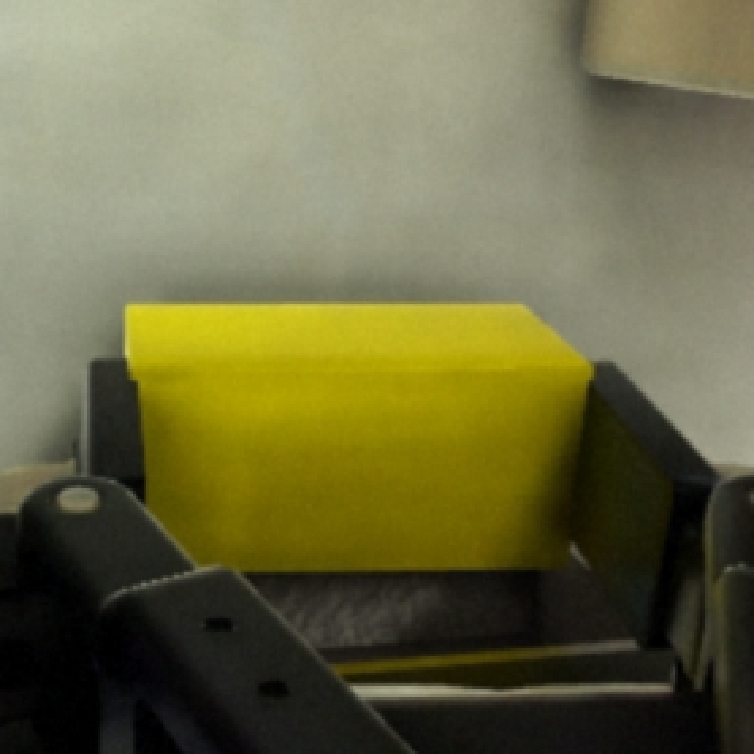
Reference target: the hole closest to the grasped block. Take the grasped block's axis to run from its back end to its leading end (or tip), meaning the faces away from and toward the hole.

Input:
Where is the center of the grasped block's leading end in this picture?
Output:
(332, 524)
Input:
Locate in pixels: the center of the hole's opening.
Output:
(378, 593)
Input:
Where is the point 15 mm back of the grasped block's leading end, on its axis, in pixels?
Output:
(337, 428)
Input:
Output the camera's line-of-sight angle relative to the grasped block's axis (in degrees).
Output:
64
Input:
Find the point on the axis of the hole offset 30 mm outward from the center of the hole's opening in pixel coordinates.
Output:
(392, 381)
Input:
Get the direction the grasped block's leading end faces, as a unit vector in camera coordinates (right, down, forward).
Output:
[-0.01, 0.95, 0.32]
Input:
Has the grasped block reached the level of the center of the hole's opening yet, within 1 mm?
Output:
no
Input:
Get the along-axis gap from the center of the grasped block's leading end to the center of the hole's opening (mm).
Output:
3.8
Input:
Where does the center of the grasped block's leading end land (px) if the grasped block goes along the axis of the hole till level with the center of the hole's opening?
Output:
(330, 548)
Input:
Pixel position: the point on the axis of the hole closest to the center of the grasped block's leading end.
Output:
(380, 568)
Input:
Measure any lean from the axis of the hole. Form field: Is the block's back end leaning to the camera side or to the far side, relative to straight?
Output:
The back end leans 2° to the camera side.
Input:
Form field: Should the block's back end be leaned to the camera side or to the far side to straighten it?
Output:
The back end should be leaned 2° to the far side.
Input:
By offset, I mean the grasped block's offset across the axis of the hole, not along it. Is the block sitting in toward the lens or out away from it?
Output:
out
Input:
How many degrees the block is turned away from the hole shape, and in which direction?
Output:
7° clockwise
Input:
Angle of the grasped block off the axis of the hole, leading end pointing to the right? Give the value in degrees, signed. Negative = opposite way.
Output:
-1
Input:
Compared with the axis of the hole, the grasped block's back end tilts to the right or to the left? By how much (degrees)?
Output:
1° right
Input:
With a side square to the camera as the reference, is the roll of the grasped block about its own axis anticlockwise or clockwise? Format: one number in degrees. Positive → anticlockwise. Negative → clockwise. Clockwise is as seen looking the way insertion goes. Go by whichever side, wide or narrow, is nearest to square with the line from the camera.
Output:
12
